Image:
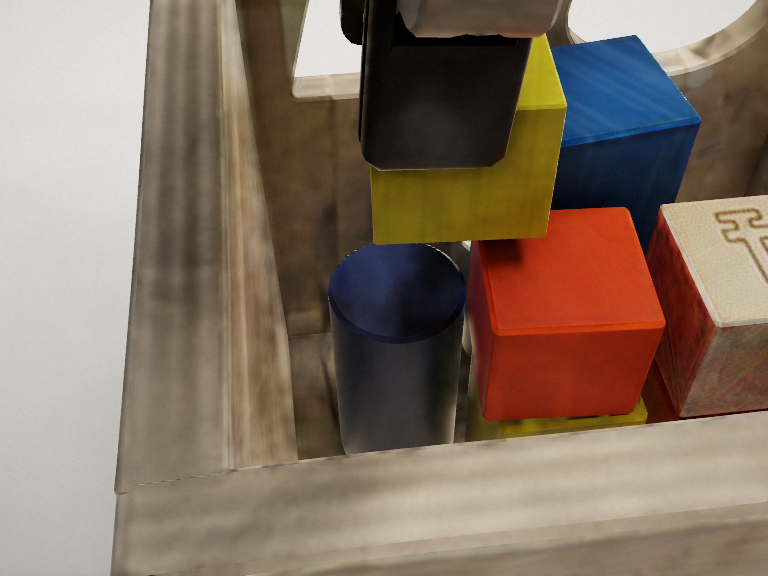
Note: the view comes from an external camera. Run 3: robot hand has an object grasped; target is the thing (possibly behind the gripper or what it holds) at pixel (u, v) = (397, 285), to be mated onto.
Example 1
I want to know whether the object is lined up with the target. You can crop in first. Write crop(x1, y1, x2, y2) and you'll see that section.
crop(270, 70, 680, 480)
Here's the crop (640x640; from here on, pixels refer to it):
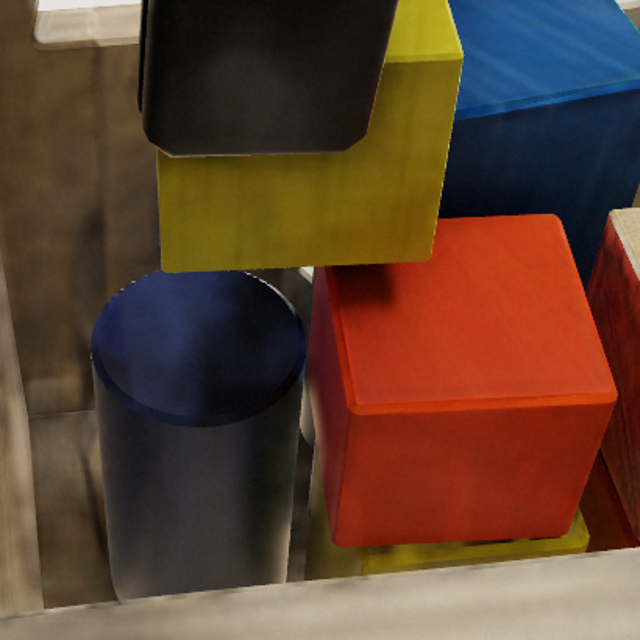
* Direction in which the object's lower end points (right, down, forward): [0.03, 0.68, 0.74]
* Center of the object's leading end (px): (284, 181)
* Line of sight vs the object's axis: 49.2°

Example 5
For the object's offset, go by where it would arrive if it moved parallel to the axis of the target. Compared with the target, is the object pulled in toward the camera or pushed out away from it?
Pulled in

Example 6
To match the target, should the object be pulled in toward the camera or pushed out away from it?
Pushed out

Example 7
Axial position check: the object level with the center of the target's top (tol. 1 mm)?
No
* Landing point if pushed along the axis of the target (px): (273, 357)
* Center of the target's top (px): (198, 336)
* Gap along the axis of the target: 31 mm
